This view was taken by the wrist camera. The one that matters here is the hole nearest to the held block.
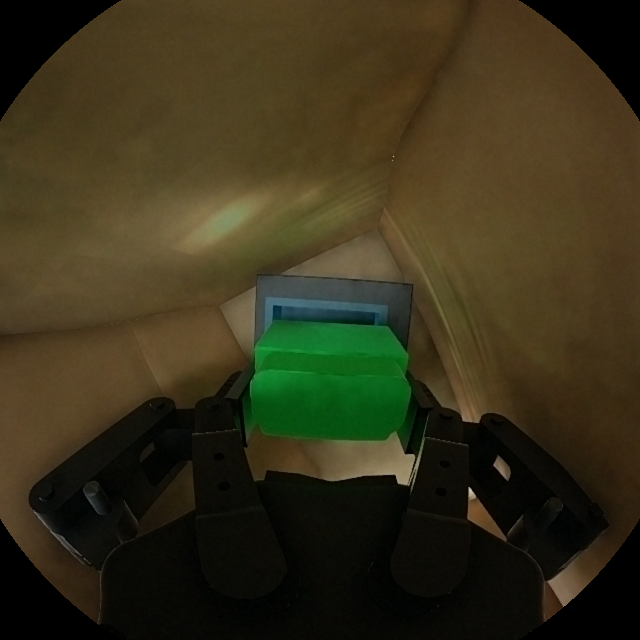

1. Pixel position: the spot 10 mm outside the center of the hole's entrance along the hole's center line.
(320, 363)
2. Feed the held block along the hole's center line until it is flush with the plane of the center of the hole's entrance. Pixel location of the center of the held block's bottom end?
(329, 368)
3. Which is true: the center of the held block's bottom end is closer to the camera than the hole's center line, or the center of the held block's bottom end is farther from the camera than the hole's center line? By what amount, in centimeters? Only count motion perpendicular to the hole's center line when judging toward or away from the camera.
0.40 cm farther
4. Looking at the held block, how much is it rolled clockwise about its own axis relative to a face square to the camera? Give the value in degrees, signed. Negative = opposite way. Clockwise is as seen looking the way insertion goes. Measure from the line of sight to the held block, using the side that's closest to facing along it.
3.4
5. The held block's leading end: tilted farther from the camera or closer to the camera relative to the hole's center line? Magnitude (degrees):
7.5 deg closer
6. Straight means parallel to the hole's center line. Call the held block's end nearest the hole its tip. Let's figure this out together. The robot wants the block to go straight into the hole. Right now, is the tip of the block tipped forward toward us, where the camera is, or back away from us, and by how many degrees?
Forward toward us, 7.5 degrees.
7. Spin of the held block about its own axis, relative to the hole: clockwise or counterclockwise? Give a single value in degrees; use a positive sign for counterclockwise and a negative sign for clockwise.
0.0
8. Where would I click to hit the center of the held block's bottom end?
(327, 372)
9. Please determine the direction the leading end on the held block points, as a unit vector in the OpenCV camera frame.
[0.03, -0.28, 0.96]
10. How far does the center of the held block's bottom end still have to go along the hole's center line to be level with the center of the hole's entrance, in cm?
0.90 cm
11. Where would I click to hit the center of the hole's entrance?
(321, 359)
